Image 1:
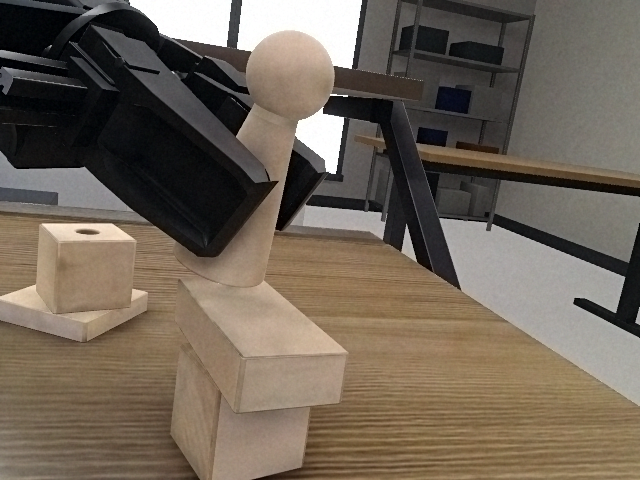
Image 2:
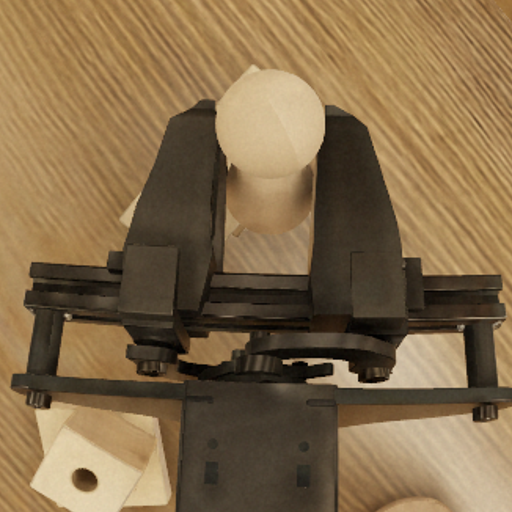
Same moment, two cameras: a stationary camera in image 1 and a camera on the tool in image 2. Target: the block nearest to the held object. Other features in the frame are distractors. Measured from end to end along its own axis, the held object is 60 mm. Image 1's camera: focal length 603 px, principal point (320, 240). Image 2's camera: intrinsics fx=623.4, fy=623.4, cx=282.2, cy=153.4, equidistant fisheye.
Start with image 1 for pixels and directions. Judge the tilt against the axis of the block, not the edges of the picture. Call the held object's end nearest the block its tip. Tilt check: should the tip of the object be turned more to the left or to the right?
right
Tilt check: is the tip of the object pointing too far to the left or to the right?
left
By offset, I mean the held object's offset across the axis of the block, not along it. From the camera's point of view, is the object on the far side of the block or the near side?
The near side
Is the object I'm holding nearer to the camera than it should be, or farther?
It's nearer than it should be.
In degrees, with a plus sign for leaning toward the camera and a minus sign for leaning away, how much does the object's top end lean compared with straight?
+7.0°
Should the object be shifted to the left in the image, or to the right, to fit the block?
It should be shifted to the right.
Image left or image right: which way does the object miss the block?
Image left
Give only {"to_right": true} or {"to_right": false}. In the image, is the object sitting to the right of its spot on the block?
{"to_right": false}
